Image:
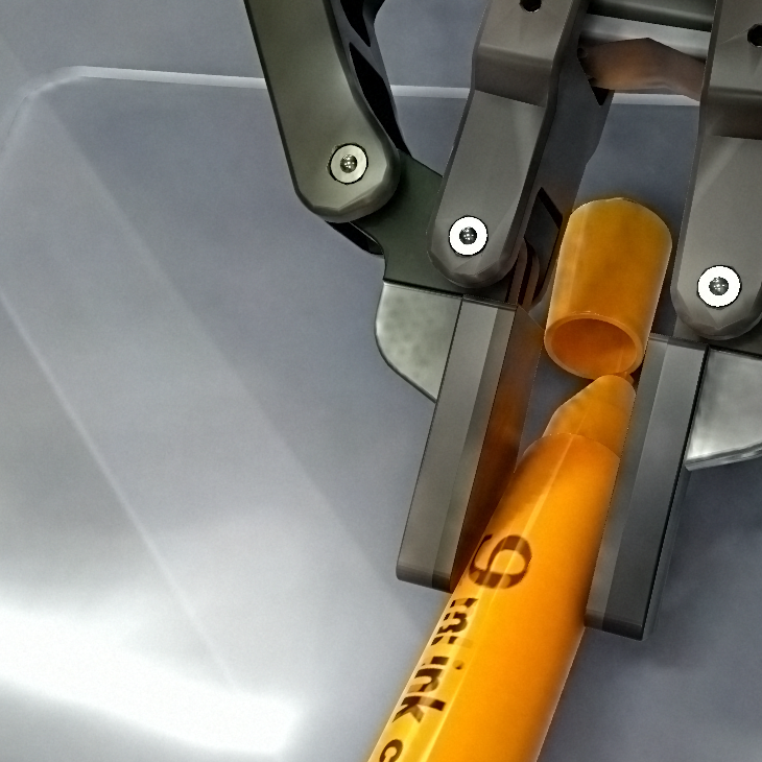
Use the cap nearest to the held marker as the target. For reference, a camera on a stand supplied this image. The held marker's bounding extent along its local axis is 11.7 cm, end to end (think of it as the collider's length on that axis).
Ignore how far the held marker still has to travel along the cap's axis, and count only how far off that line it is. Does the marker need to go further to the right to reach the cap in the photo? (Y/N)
N

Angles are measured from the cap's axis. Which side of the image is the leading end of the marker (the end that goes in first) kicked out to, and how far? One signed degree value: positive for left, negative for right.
-8°

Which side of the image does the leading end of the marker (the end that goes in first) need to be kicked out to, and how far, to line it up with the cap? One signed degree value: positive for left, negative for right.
8°

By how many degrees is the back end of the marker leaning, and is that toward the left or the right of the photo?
8°, toward the left.

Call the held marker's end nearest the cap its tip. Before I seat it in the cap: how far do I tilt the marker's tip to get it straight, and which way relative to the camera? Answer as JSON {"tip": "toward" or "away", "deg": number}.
{"tip": "toward", "deg": 12}

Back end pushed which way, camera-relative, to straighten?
Away from the camera.

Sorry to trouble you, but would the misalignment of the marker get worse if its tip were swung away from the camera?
Yes
